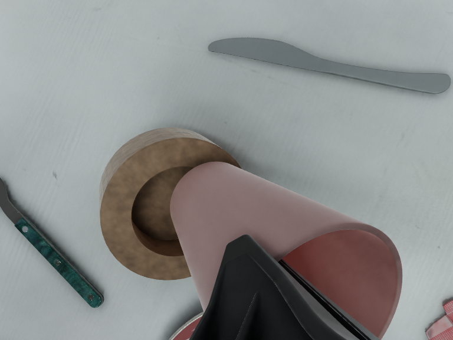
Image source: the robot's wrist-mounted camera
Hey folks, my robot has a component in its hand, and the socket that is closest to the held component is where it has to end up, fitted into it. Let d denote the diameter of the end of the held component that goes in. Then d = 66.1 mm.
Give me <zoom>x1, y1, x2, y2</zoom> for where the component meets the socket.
<zoom>90, 40, 370, 320</zoom>
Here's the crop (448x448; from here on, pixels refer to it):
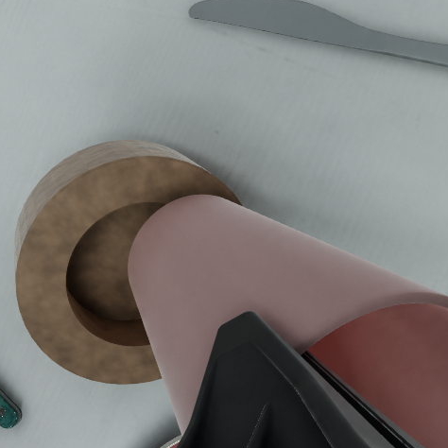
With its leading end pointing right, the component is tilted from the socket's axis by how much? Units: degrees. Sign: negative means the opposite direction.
-3
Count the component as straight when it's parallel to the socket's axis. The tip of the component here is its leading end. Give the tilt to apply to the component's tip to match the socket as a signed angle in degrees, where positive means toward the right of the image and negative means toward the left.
+3°
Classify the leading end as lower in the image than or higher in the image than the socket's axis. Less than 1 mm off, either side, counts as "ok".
Higher
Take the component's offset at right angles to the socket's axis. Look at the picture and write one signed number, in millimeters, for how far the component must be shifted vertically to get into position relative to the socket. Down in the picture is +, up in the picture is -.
+7 mm
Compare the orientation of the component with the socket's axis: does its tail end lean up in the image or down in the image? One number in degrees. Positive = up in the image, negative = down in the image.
-2
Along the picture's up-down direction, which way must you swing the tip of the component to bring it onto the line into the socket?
Downward
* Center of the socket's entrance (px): (145, 276)
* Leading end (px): (193, 258)
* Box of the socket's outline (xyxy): [66, 202, 217, 346]
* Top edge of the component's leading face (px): (193, 193)
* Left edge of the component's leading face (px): (127, 269)
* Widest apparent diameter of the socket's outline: 157 px
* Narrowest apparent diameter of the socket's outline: 138 px
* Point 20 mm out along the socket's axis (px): (156, 295)
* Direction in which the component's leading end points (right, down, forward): [-0.40, -0.31, 0.87]
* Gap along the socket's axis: 4 mm
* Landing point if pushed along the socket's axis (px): (190, 255)
